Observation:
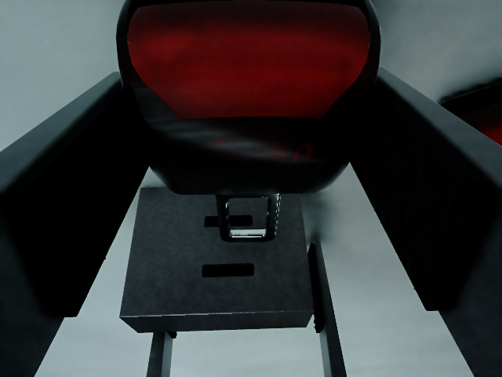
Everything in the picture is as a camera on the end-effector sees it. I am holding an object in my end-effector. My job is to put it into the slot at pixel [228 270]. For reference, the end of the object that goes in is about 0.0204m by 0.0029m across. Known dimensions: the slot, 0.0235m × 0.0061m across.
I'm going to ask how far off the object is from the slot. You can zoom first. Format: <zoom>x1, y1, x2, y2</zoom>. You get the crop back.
<zoom>130, 80, 350, 300</zoom>
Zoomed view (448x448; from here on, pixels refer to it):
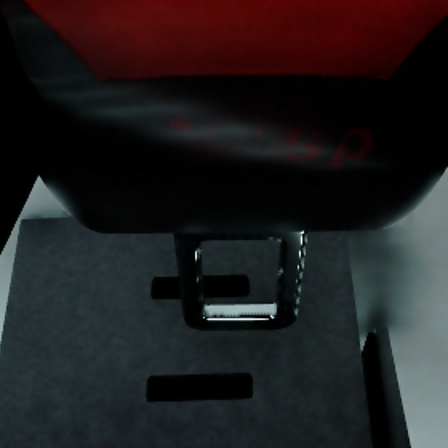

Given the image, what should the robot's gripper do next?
Swing the object's tail end 4 deg towards the camera, pivoting on its leading end. Move the object 9.4 mm left and 1.6 mm away from the camera. Then guide it straight in.

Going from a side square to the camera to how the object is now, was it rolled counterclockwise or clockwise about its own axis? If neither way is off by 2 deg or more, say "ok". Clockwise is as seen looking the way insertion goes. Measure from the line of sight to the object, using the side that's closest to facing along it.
ok
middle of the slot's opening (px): (199, 387)
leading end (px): (240, 324)
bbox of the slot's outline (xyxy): [145, 372, 253, 402]
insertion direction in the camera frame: [0.01, 0.55, 0.83]
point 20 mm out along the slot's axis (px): (193, 350)
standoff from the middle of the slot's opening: 32.6 mm
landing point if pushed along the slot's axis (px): (242, 388)
